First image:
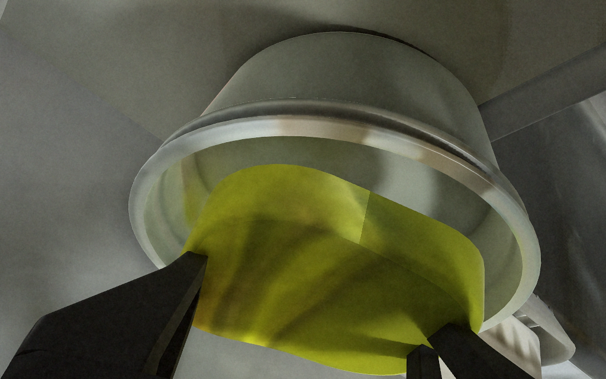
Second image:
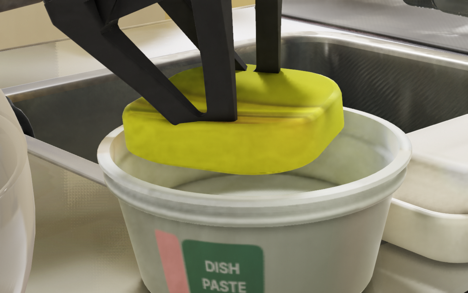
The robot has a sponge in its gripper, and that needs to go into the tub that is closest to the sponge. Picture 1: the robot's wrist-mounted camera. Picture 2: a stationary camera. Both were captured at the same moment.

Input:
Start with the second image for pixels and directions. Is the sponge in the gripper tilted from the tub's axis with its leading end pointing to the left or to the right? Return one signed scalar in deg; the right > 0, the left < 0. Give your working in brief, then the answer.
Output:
Leading end at (239, 138)
20 mm back along its center line: (238, 91)
If it were straight, that would be at (239, 91)
The difference has a component of 1.0 px to the left
At about 2.47 px/mm, that's 1.0 / 2.47 = 0.4 mm
Its tail end leans asin(0.4 / 20) = 1° that way, so its leading end points to the right
Answer: 1
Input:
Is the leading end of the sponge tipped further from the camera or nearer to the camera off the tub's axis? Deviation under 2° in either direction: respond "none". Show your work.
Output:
Leading end at (239, 138)
20 mm back along its center line: (238, 91)
If it were straight, that would be at (239, 91)
The difference has a component of 0.1 px nearer to the camera
At about 0.65 px/mm, that's 0.1 / 0.65 = 0.2 mm
Its tail end leans asin(0.2 / 20) = 1° that way, so its leading end points further from the camera
Answer: none
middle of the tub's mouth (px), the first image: (326, 264)
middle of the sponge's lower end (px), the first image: (324, 260)
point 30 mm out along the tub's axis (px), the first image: (312, 352)
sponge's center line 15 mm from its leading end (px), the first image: (317, 303)
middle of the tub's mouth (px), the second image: (254, 143)
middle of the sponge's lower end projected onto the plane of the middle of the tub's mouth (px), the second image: (239, 143)
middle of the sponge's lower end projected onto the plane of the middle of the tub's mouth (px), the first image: (325, 254)
